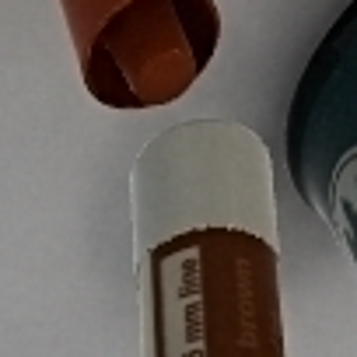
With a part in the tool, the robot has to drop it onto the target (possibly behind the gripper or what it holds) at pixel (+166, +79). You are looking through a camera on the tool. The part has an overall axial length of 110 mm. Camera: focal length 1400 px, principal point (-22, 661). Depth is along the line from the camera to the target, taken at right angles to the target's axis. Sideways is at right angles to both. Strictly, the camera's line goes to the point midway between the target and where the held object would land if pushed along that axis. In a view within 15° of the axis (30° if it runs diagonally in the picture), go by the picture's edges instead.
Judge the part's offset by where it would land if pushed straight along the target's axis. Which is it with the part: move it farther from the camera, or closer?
Move it closer to the camera, 5.3 mm.
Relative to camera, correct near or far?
Near
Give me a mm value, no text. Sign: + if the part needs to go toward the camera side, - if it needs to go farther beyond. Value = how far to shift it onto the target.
5.3
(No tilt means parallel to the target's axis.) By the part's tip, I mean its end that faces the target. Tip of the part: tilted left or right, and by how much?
Right by 17°
